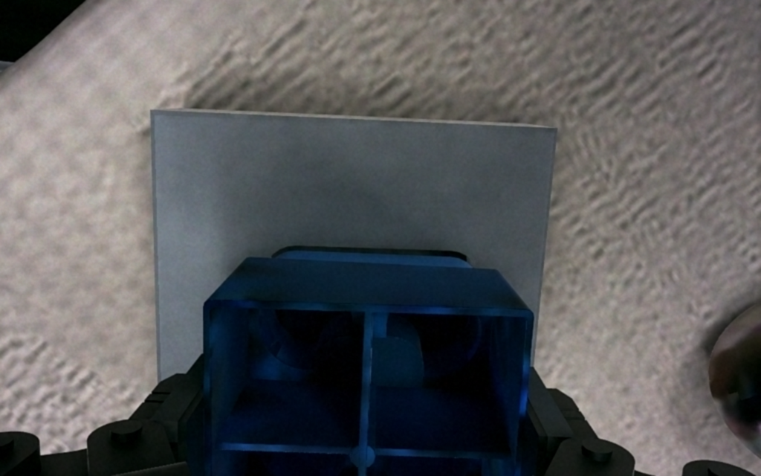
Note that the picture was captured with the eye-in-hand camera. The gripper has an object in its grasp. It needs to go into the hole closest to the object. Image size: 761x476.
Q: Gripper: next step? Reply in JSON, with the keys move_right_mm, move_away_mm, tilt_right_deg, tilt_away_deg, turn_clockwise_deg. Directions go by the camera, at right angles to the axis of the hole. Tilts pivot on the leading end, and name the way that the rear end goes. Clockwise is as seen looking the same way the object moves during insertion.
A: {"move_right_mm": 0.1, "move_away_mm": -0.4, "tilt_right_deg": 3, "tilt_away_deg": 3, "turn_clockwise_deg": 0}
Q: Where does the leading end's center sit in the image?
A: (369, 359)
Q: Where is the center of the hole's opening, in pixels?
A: (369, 352)
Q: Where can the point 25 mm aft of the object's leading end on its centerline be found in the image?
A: (366, 395)
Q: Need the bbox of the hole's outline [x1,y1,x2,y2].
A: [262, 244, 481, 452]
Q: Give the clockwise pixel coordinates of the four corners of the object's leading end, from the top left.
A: (264, 249), (481, 257), (467, 463), (262, 455)
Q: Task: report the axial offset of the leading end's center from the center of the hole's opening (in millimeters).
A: 4 mm
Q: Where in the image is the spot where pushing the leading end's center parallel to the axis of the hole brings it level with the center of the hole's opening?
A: (368, 354)
